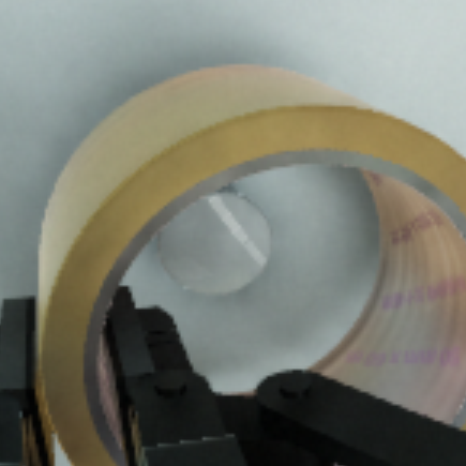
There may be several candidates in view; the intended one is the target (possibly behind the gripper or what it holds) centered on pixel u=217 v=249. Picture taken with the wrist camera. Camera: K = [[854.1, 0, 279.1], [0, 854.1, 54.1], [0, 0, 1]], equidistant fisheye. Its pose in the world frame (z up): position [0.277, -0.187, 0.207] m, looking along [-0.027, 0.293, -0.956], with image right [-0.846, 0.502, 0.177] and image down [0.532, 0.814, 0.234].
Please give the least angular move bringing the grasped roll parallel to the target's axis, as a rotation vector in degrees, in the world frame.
[-3, 8, 0]
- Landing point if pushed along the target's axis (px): (232, 244)

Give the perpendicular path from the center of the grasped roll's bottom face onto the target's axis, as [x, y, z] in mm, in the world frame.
[4.1, -0.9, 0.0]
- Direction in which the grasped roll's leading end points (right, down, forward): [-0.26, -0.11, 0.96]

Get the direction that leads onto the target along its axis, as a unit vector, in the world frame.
[0.00, 0.00, -1.00]
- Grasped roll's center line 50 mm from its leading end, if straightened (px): (272, 375)

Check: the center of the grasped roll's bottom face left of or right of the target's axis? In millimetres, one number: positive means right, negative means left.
4.2
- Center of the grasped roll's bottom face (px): (237, 258)

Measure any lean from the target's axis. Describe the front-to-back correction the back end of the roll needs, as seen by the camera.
Leaning away from the camera

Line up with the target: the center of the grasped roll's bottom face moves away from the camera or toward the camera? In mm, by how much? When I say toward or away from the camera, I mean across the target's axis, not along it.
Away, 0.5 mm

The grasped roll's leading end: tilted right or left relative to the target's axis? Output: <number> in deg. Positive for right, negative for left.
-6

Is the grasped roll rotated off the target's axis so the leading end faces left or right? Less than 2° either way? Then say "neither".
Left
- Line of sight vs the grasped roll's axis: 24°
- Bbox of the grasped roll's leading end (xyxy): [41, 65, 417, 426]
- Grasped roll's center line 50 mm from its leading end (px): (294, 346)
